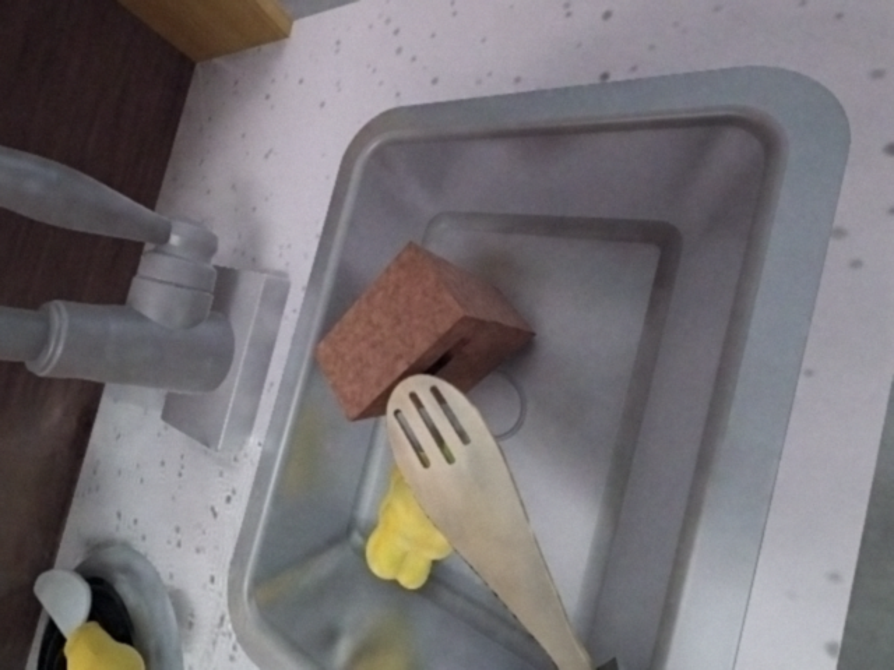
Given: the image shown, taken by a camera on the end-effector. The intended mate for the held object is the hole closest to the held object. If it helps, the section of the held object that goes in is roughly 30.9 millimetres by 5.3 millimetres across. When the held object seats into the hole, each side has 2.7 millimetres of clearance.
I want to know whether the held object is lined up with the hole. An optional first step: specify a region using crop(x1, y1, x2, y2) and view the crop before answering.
crop(100, 120, 650, 670)
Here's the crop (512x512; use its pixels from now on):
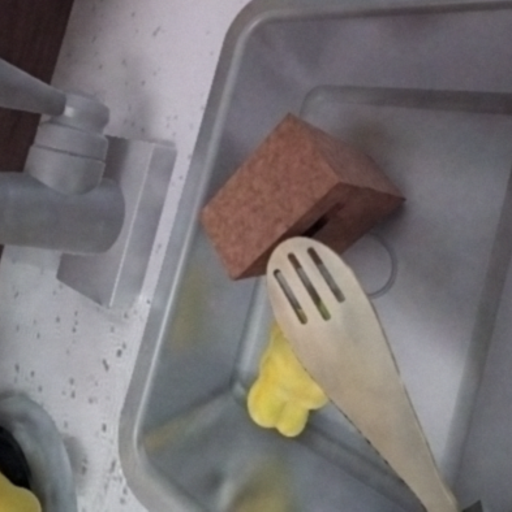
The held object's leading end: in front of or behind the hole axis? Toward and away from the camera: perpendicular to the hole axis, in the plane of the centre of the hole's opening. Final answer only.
in front
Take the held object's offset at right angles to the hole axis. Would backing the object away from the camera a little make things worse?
No
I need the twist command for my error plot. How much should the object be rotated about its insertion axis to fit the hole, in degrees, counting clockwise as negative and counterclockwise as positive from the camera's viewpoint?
20°
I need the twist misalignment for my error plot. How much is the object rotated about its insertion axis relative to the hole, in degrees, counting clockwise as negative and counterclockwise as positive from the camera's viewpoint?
-20°
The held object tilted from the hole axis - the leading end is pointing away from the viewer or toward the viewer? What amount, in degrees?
1° toward
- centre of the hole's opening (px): x=312, y=230
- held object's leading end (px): x=282, y=242
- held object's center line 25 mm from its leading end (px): x=317, y=300
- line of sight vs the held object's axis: 71°
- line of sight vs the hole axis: 72°
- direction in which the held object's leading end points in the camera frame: [-0.53, -0.77, 0.36]
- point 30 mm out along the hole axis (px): x=352, y=291
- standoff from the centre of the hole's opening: 0.21 cm
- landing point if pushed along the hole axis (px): x=280, y=238
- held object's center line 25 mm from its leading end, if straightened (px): x=317, y=300
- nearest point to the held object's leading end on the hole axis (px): x=315, y=234
